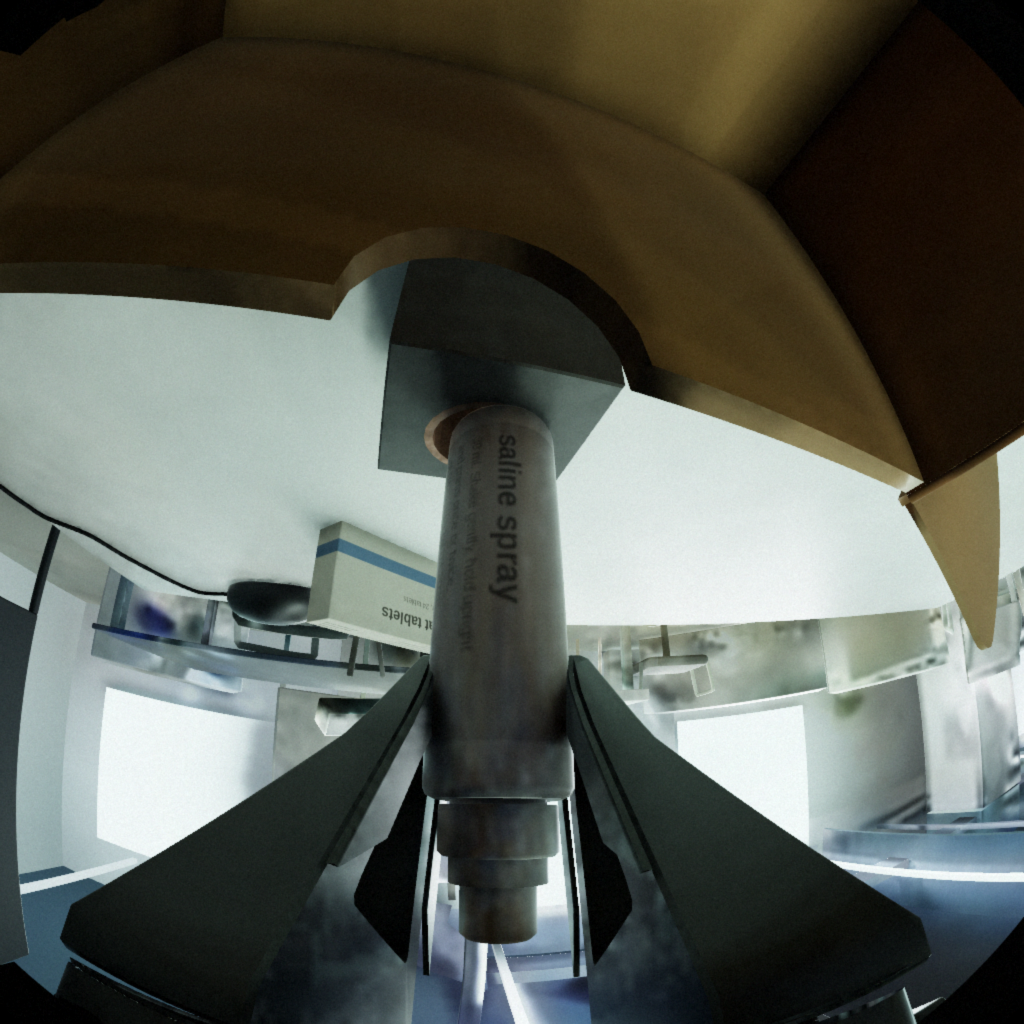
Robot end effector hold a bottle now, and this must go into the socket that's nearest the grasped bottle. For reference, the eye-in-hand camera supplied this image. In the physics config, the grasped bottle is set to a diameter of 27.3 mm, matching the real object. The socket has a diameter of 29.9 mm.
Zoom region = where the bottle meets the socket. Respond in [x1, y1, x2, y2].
[190, 270, 770, 850]
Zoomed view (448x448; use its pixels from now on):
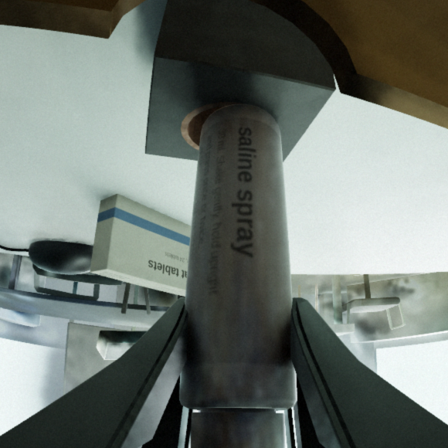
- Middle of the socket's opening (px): (228,132)
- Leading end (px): (240,130)
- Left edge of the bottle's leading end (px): (202,129)
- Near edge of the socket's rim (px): (229,106)
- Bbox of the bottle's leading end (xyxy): [202, 101, 278, 155]
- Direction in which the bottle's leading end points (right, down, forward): [0.00, -0.80, 0.60]
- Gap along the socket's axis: 2.2 mm
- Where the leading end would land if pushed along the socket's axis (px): (240,125)
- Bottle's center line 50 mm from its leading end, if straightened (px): (238,273)
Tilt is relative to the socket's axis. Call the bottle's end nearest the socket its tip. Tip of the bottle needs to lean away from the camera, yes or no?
No
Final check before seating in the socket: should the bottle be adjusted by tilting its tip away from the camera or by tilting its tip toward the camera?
It should be adjusted by tilting its tip 11° toward the camera.
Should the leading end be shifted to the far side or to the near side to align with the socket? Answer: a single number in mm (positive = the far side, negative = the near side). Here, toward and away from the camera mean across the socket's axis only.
4.4
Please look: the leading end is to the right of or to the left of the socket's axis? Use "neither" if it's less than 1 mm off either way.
Right
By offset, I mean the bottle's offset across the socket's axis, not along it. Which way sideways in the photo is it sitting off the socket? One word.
right
